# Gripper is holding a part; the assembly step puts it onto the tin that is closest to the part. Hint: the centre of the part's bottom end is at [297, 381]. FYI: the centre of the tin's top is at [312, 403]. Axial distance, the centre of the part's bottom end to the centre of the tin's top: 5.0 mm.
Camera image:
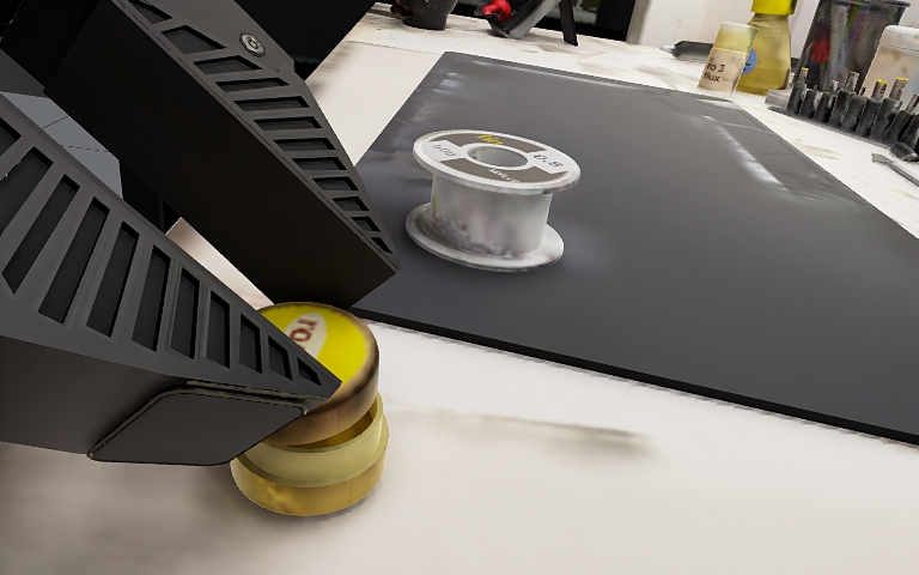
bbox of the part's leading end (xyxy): [211, 330, 378, 444]
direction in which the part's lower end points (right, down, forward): [-0.09, 0.81, 0.58]
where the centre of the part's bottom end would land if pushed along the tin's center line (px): [296, 403]
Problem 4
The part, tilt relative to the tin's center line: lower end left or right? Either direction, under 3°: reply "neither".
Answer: right
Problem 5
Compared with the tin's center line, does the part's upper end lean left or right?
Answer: left
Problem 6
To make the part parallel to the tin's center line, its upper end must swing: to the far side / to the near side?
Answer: far side
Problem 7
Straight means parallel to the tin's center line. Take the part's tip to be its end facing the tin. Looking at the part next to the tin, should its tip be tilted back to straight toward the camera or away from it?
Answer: Its tip should be tilted back toward the camera.
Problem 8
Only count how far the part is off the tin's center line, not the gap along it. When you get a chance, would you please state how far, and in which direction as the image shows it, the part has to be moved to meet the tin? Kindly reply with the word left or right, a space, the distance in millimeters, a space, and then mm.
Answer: right 3.0 mm
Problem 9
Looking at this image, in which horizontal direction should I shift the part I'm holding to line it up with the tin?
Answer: To the right.
